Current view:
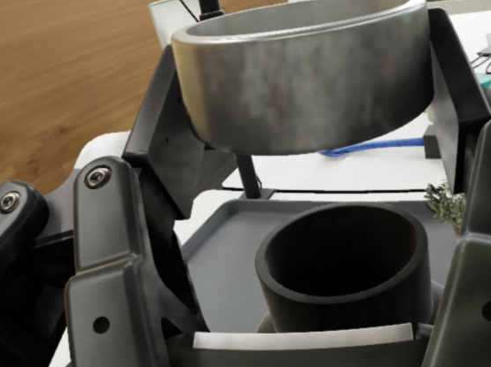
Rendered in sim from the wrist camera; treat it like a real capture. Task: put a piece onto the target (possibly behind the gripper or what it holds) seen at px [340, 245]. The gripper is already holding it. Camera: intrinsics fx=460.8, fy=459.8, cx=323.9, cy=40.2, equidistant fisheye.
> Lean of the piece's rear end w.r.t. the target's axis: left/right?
right
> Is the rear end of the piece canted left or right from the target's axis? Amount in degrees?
2 deg right
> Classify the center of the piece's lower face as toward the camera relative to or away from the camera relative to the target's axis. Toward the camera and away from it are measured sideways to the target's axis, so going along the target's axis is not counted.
toward
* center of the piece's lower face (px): (311, 105)
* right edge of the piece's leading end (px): (429, 86)
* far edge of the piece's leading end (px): (306, 76)
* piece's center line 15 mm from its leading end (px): (302, 42)
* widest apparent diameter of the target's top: 175 px
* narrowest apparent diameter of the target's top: 101 px
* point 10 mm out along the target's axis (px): (334, 216)
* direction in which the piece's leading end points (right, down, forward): [0.14, 0.97, 0.18]
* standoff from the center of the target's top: 44.0 mm
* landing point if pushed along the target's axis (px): (341, 257)
